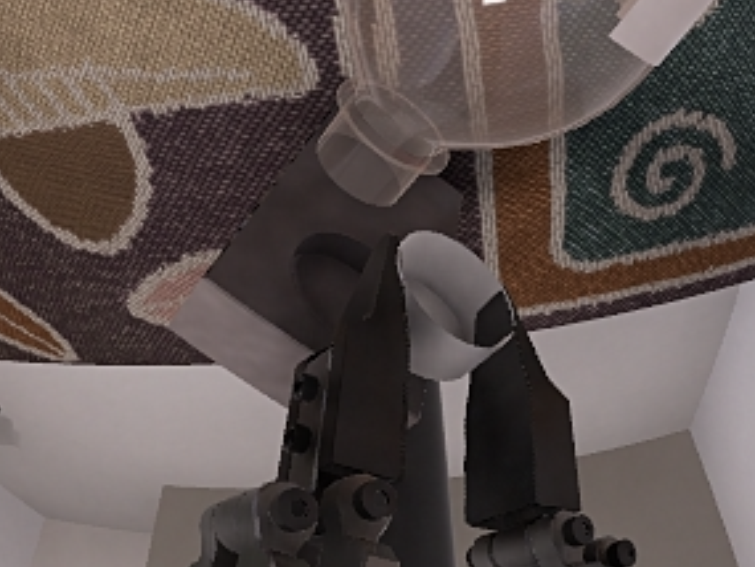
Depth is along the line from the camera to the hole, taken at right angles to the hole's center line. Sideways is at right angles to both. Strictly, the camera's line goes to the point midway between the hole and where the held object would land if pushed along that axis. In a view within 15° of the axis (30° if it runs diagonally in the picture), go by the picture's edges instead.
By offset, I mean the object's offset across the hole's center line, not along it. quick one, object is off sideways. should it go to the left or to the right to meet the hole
to the left
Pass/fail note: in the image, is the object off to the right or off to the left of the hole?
Off to the right
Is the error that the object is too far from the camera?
No
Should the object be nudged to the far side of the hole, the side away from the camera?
Yes
